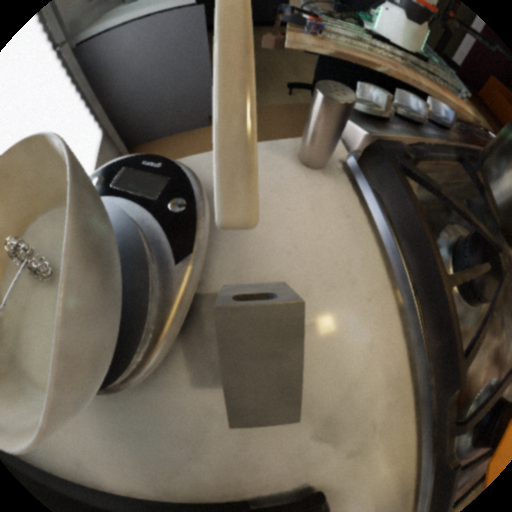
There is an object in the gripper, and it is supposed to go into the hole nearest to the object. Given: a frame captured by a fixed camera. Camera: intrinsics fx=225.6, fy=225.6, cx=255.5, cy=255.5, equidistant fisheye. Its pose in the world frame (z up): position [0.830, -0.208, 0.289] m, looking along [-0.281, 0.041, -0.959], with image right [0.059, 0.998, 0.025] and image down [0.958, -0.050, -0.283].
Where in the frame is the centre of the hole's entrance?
(255, 296)
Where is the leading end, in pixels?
(237, 230)
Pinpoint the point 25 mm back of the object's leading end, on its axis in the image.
(234, 158)
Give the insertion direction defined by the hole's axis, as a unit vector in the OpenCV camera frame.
[0.05, 1.00, 0.07]
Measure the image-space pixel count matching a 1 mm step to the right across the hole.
2.8
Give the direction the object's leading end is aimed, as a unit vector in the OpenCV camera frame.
[0.03, 0.97, 0.25]
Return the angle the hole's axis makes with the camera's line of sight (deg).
76
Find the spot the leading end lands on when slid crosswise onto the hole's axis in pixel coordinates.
(251, 229)
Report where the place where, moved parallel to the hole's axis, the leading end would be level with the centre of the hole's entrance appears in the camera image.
(241, 297)
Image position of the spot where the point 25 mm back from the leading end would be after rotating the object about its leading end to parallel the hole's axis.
(235, 161)
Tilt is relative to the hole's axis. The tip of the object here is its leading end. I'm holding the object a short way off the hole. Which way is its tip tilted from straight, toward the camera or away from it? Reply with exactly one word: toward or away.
away
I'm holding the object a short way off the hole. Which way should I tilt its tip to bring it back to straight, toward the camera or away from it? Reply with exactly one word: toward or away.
toward
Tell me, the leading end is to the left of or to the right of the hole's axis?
left
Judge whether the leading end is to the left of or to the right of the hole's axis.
left
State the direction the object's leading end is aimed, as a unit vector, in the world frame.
[0.86, -0.01, -0.51]
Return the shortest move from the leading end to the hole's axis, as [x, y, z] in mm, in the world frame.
[-0.1, 4.9, -0.1]
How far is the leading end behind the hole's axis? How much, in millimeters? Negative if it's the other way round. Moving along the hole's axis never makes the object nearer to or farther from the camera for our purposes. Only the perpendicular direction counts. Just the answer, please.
-0.1
